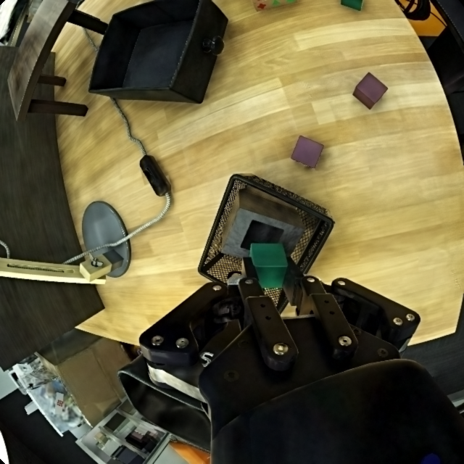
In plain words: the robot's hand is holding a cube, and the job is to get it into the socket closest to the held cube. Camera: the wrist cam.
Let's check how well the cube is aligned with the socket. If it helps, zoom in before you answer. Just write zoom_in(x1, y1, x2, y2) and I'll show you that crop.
zoom_in(220, 200, 320, 300)
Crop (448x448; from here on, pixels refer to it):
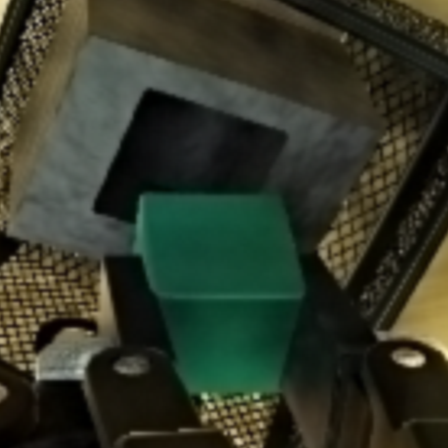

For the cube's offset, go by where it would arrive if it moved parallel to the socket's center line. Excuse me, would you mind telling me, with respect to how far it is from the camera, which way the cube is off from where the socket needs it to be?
Too far from the camera

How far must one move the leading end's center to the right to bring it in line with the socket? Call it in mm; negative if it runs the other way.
-0.2

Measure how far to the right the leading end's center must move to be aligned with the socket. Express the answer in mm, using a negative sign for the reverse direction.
-0.2

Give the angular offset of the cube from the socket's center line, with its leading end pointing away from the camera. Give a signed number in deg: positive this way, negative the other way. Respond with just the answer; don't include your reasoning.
-6

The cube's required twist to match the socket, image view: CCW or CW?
CW

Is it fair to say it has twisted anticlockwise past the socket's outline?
Yes
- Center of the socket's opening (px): (189, 173)
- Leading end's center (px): (202, 243)
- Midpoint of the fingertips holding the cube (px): (209, 305)
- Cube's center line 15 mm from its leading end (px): (213, 303)
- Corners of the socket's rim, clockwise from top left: (145, 86), (290, 133), (226, 250), (89, 211)
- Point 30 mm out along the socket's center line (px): (208, 283)
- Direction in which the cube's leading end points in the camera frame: [-0.01, -0.61, 0.79]
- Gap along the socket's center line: 2.1 mm
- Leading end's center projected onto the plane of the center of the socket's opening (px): (201, 236)
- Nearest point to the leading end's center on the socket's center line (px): (190, 180)
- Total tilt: 6°
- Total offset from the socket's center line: 14.5 mm
